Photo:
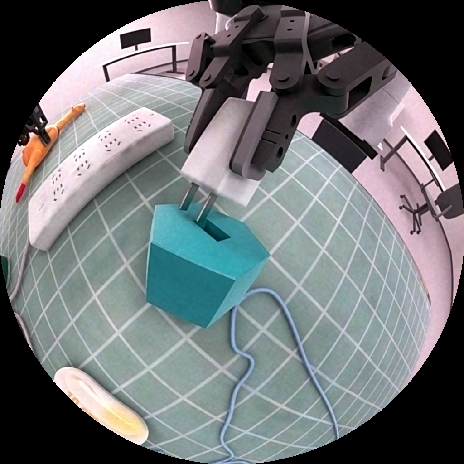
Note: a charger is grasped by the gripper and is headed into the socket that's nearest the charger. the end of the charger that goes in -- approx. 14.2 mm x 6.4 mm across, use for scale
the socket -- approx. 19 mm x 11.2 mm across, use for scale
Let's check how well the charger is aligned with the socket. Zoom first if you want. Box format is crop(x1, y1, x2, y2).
crop(120, 100, 290, 270)
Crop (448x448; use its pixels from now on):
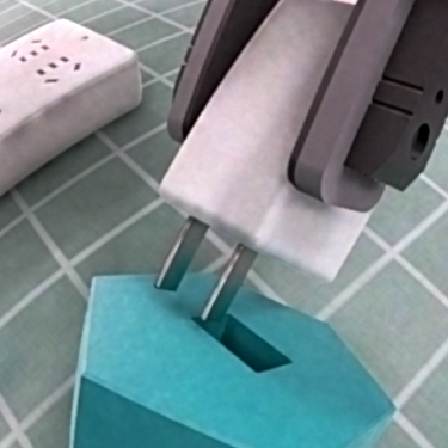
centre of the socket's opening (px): (241, 339)
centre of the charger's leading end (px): (186, 304)
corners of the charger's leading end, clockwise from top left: (151, 285), (171, 289), (221, 324), (203, 322)
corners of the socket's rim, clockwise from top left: (189, 317), (228, 312), (294, 362), (256, 373)
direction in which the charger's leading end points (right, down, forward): [-0.49, 0.85, 0.18]
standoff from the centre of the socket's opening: 2.1 mm
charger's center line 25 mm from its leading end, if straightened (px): (229, 180)
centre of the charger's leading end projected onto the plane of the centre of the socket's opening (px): (183, 314)
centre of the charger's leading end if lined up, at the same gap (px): (244, 330)

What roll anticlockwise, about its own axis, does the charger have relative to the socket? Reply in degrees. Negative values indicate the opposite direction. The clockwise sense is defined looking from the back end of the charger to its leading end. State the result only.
+8

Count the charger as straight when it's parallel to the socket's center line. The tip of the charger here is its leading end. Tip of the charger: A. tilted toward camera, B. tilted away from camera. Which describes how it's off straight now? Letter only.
A

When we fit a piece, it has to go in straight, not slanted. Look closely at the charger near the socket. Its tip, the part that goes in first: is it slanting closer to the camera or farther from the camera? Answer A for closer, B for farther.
A

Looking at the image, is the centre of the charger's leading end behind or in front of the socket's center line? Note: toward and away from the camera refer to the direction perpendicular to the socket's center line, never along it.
behind

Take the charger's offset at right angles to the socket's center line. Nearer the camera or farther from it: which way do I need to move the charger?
Nearer the camera.

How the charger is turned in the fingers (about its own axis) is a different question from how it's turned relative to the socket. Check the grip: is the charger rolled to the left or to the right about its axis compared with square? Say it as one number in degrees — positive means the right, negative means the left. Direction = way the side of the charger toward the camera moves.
+7

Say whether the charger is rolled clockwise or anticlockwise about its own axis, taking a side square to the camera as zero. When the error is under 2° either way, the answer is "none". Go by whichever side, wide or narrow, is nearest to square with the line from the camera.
clockwise
